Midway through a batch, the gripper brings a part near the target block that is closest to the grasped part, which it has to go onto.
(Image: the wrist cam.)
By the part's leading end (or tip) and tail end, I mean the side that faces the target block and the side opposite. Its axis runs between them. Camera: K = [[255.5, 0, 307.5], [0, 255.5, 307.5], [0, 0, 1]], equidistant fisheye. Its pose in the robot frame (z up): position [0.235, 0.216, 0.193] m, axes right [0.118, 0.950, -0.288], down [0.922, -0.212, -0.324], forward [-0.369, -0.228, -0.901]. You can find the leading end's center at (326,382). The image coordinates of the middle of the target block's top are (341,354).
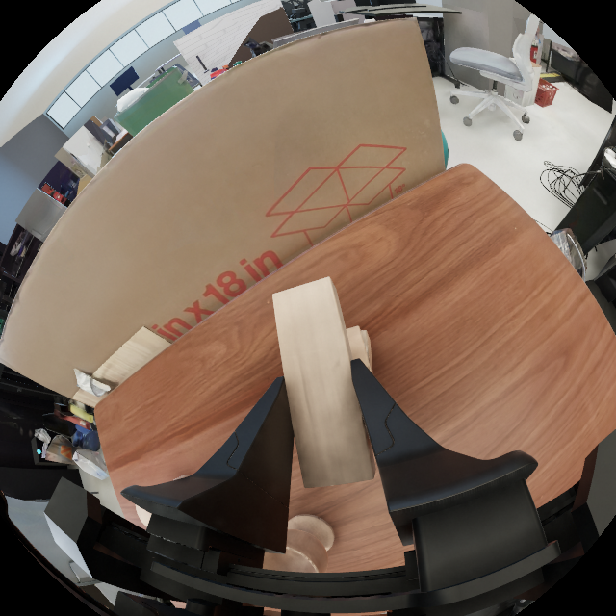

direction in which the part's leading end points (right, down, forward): [0.29, 0.33, 0.90]
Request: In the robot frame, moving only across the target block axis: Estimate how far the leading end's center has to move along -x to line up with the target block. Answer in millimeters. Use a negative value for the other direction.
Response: 17.8
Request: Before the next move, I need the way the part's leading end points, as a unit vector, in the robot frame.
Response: [0.01, 0.01, -1.00]
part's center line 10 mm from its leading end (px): (320,381)
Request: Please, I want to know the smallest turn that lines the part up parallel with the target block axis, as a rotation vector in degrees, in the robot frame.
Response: [0, 0, 0]
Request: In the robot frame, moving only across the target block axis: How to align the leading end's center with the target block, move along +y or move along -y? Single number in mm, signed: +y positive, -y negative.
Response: 4.4
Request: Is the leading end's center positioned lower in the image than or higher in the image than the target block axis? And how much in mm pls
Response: lower, 18.2 mm
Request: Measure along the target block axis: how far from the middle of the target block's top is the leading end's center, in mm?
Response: Can't tell exactly from nearly end-on: probably 19 to 35 mm. A look from the side would help.
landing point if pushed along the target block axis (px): (338,385)
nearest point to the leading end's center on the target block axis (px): (330,344)
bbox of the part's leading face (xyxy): [283, 288, 376, 479]
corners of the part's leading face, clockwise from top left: (283,304), (336,288), (376,470), (313,479)
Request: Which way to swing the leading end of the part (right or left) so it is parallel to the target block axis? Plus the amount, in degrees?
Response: 0°
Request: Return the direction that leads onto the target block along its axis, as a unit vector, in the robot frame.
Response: [0.00, 0.00, -1.00]
